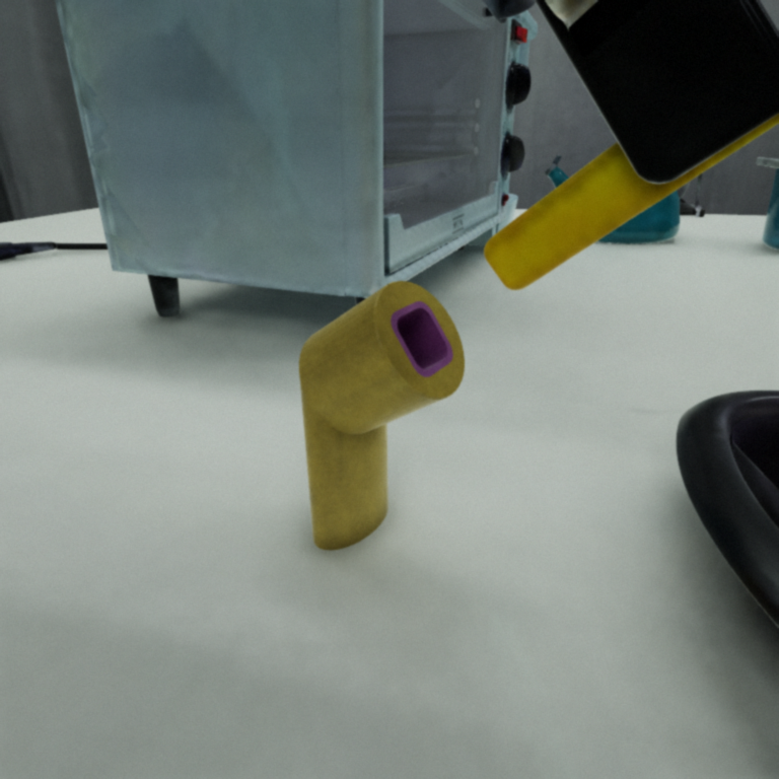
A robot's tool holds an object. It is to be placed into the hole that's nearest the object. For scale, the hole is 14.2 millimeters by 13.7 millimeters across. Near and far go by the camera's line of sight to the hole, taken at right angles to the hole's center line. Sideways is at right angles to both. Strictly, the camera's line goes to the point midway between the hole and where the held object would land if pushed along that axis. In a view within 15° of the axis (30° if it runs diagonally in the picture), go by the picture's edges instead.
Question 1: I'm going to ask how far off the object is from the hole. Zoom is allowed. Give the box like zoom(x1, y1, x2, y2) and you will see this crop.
zoom(270, 20, 720, 470)
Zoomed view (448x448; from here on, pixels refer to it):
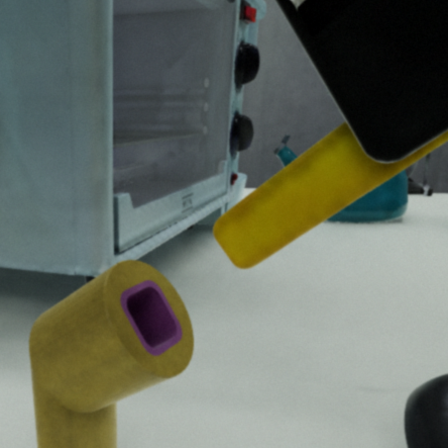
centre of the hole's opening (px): (152, 316)
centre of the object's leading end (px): (229, 246)
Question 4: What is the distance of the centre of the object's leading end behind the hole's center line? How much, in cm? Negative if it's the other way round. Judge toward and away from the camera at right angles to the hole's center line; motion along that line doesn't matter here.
-0.04
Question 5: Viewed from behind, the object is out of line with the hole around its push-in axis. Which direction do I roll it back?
Clockwise
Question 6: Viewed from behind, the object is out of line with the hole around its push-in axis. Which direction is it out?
Counterclockwise
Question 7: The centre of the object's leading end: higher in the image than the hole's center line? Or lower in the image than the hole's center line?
higher
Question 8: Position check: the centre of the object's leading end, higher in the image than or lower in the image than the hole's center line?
higher
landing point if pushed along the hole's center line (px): (141, 298)
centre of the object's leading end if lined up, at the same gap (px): (242, 267)
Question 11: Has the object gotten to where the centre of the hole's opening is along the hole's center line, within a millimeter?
no
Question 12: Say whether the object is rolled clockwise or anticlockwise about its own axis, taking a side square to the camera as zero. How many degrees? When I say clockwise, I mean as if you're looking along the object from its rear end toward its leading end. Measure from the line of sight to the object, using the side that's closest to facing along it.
anticlockwise, 4°
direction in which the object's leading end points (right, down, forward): [-0.65, 0.40, 0.65]
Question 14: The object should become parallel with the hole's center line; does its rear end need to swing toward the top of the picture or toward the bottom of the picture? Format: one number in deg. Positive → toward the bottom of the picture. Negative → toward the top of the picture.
4
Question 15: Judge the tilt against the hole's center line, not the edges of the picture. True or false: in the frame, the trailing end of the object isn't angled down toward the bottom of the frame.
True
